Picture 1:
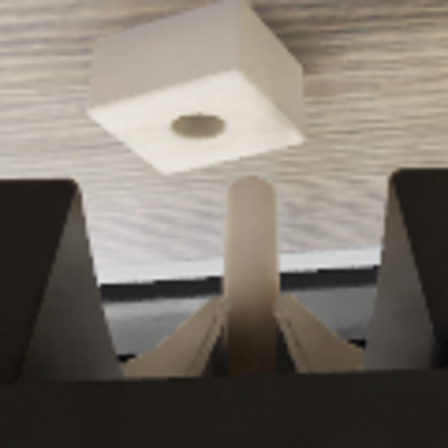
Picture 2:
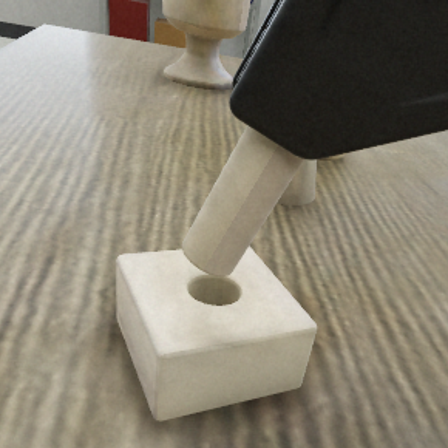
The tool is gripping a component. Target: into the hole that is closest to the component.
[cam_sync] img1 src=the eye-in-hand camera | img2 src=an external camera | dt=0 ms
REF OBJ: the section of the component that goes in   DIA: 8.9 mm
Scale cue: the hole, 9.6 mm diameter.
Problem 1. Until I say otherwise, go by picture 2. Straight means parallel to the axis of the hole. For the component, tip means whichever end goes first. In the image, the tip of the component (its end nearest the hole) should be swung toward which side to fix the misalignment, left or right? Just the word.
right
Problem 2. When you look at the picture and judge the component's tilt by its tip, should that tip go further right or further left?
The tip should go further right.
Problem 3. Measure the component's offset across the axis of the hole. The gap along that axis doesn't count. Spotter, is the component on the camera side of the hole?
Yes
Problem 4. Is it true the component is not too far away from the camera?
Yes
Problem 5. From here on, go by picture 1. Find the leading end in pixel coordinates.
[250, 194]
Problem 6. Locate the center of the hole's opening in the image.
[198, 128]
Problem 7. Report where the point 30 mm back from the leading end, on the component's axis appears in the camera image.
[250, 361]
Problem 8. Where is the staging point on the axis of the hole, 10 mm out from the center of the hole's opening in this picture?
[196, 184]
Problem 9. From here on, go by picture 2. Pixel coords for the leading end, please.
[206, 259]
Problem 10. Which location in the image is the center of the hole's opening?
[214, 288]
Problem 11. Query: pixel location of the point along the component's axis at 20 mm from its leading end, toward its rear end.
[274, 148]
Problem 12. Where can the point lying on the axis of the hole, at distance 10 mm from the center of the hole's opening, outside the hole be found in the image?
[221, 239]
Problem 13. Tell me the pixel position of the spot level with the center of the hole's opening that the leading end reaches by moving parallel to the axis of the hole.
[200, 316]
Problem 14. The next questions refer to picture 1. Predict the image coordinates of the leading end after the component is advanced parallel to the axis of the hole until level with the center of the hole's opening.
[250, 132]
